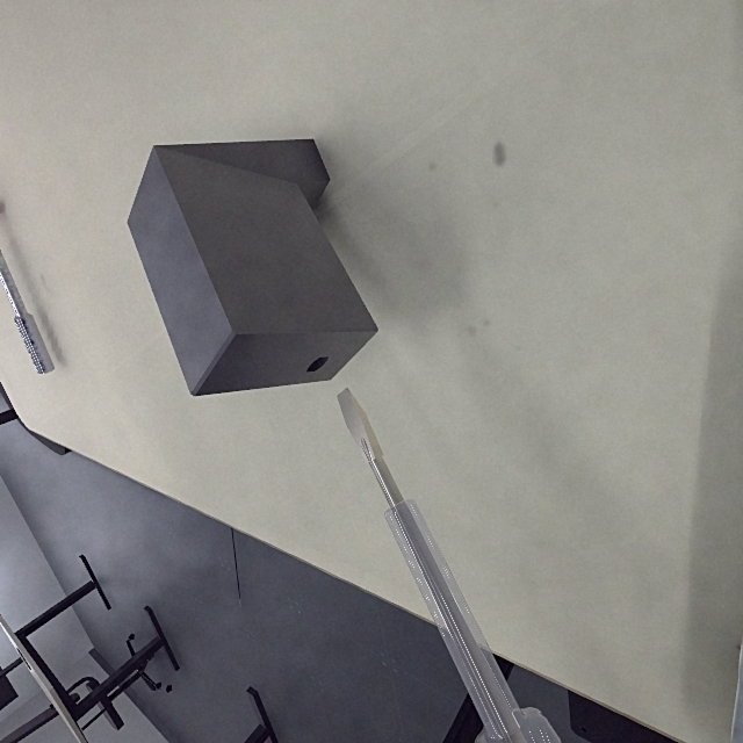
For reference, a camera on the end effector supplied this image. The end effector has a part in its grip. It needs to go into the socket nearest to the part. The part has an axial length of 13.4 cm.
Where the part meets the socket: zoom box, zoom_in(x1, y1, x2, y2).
zoom_in(210, 300, 450, 540)
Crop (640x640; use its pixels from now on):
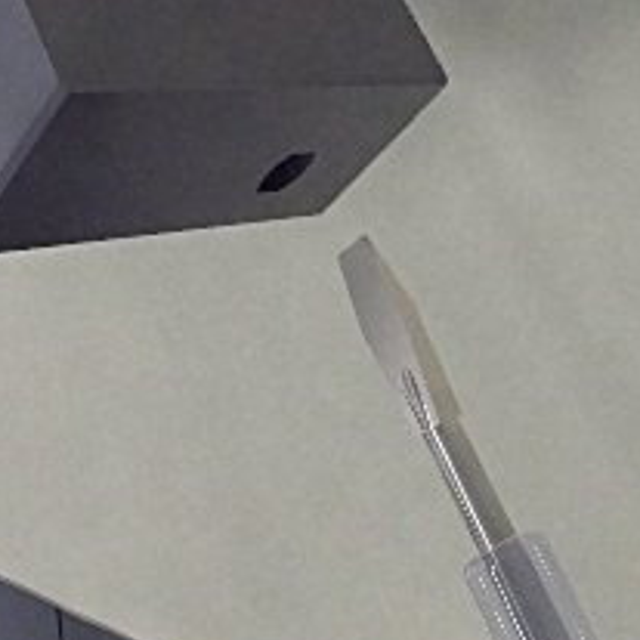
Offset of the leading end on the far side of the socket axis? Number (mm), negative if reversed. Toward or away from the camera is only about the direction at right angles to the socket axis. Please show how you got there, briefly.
Leading end at (351, 245), socket at (285, 173)
Gap along the axis ≈ 6.5 mm
Pushed straight in, it lands at (313, 169)
Its miss has a component of 9.2 px further from the camera
Scale that way ≈ 5.49 px/mm
Offset = 9.2 / 5.49 = 1.7 mm
Answer: +1.7
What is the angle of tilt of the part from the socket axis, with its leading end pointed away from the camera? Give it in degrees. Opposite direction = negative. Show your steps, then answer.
If it were straight, the part would be seen about 71° from end-on
It's seen about 76° from end-on
Its rear end leans 76 - 71 = 5° further from the camera, so its leading end points nearer to the camera
Answer: -5
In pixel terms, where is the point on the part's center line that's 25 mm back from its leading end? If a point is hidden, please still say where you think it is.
(515, 578)
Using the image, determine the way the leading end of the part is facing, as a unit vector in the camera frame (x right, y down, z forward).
[-0.44, -0.86, 0.26]
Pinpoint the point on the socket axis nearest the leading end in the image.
(324, 251)
